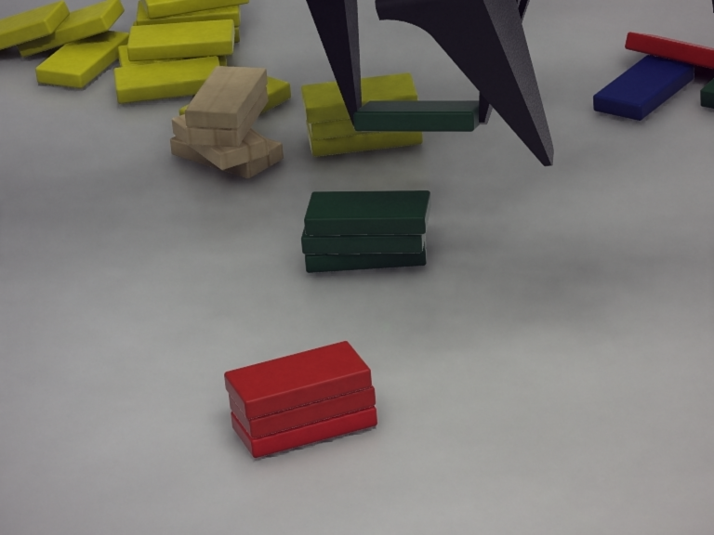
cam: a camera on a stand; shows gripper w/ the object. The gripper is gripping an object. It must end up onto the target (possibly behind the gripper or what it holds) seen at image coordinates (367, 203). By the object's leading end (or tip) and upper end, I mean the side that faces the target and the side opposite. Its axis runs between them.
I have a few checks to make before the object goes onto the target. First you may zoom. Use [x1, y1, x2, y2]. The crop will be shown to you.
[250, 0, 600, 350]
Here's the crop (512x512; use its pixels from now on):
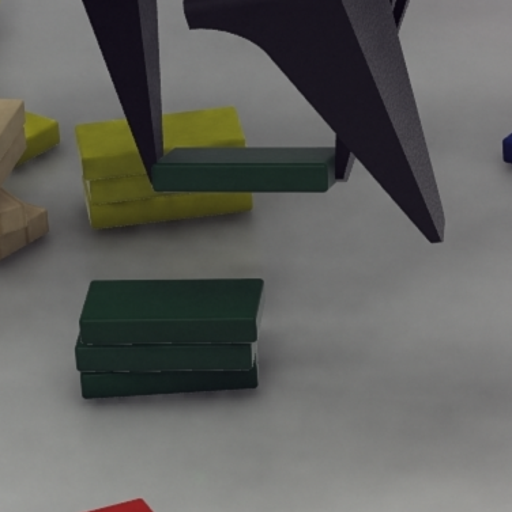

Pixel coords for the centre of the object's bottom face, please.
(249, 184)

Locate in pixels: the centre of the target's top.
(171, 298)

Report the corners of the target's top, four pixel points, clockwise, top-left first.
(89, 278), (265, 276), (256, 318), (76, 320)

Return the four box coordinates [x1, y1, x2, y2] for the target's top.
[76, 276, 265, 320]

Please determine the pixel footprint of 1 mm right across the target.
4.2

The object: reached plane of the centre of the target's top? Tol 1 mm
No

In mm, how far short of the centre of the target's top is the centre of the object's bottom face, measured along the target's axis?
26.3 mm

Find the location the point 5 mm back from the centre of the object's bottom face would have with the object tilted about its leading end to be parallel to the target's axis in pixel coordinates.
(248, 165)

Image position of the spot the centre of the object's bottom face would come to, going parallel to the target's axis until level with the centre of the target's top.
(256, 283)

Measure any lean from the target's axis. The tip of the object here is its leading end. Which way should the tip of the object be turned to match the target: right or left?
Right

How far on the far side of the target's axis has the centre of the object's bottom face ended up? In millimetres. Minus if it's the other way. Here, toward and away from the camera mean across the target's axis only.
+4.2

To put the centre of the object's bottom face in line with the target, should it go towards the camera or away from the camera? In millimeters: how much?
4.2 mm towards

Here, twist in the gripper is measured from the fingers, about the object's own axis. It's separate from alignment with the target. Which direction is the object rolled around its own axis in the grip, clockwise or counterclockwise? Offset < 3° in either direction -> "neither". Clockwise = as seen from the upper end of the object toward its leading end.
Clockwise

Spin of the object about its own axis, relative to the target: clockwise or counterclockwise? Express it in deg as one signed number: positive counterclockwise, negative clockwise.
-7

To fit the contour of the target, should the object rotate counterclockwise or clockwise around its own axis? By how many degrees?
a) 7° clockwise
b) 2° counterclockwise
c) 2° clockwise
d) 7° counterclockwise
d

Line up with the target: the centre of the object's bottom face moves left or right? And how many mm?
20.4 mm left

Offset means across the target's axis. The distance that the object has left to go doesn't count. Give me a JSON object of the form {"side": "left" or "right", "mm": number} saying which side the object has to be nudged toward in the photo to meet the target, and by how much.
{"side": "left", "mm": 20.4}

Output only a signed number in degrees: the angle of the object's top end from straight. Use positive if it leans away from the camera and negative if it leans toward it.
14

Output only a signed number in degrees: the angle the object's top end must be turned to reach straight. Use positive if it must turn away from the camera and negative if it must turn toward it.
-14

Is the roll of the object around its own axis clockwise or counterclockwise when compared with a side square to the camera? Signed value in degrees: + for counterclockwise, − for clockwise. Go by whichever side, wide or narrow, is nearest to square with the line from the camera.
-14

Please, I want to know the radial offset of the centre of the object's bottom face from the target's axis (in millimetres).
20.9
